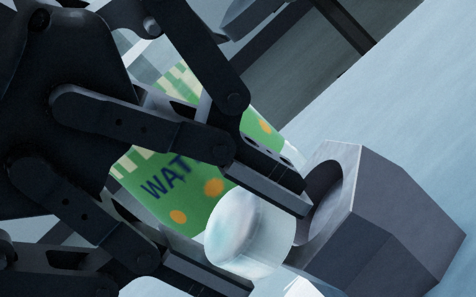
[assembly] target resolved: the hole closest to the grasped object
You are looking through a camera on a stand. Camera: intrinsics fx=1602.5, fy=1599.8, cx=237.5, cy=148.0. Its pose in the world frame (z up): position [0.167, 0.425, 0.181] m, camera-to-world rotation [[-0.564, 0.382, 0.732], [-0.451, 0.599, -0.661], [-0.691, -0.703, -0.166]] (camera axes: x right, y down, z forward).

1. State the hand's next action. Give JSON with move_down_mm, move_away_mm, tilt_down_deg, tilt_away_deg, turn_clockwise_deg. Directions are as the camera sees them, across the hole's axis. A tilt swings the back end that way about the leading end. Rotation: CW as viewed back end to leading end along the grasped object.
{"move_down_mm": -20.3, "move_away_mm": 7.4, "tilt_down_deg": -1, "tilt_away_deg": 8, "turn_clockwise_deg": 0}
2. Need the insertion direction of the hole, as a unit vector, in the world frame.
[0.00, -0.36, -0.93]
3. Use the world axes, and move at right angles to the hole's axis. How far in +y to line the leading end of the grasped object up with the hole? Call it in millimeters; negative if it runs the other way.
-19.4
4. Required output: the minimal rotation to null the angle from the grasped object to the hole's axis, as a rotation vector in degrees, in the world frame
[6, 5, -2]
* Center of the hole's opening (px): (313, 202)
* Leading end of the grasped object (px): (269, 241)
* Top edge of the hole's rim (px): (335, 160)
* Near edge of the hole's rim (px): (333, 212)
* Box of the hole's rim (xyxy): [284, 159, 343, 246]
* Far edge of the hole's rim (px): (294, 193)
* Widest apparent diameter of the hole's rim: 95 px
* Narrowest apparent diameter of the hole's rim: 43 px
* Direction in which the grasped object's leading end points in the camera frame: [0.76, 0.39, 0.51]
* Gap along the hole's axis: 12.1 mm
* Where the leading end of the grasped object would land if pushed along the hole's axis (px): (295, 254)
